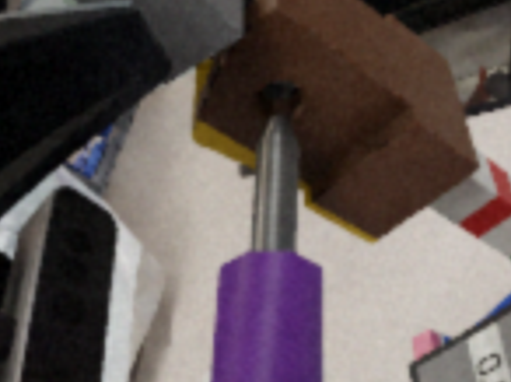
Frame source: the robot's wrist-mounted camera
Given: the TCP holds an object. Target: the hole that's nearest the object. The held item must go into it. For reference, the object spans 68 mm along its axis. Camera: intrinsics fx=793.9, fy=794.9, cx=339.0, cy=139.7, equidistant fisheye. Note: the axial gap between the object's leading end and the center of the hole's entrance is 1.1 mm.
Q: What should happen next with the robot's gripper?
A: Swing the object's tail end 5° right and 7° toward the camera, pivoting on its leading end. Shift the object 3 mm toward the camera. Then slide it straight in.
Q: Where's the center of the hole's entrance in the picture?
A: (279, 101)
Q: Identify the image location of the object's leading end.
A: (279, 120)
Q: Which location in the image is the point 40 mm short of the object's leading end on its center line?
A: (270, 337)
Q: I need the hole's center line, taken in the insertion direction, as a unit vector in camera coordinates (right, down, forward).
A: [-0.10, -0.69, 0.72]
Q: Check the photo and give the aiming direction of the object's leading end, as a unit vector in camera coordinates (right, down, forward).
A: [-0.01, -0.78, 0.63]
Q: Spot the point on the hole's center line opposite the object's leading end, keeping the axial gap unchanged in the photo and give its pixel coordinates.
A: (280, 105)
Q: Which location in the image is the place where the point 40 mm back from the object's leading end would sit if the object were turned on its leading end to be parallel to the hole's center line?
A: (292, 319)
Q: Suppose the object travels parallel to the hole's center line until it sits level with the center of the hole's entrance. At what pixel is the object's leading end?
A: (278, 116)
